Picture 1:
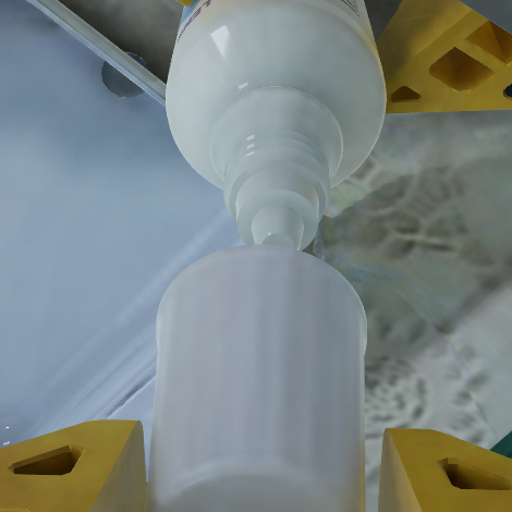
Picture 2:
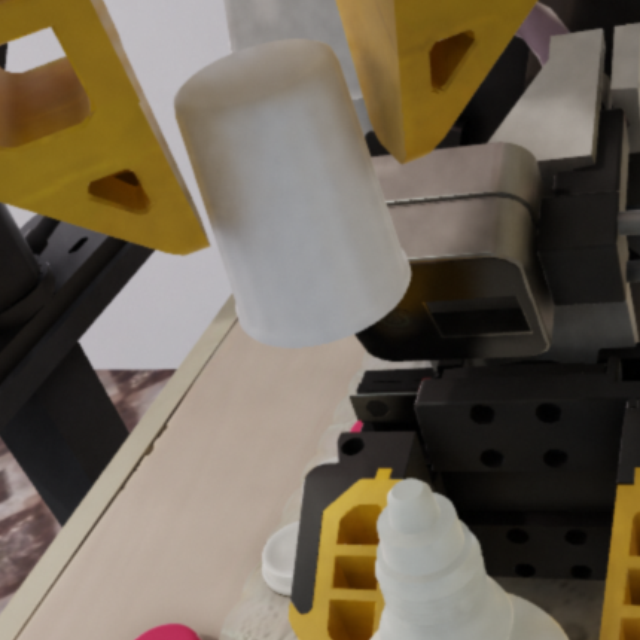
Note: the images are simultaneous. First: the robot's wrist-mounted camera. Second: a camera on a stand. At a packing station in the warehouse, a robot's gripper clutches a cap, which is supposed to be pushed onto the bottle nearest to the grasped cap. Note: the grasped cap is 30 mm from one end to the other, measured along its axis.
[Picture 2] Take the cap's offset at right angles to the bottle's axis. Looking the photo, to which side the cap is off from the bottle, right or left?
Left

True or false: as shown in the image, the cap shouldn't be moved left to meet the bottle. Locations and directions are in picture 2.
True

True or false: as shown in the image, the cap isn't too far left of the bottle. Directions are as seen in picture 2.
False

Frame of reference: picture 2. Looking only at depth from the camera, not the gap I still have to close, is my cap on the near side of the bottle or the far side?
It's on the far side.
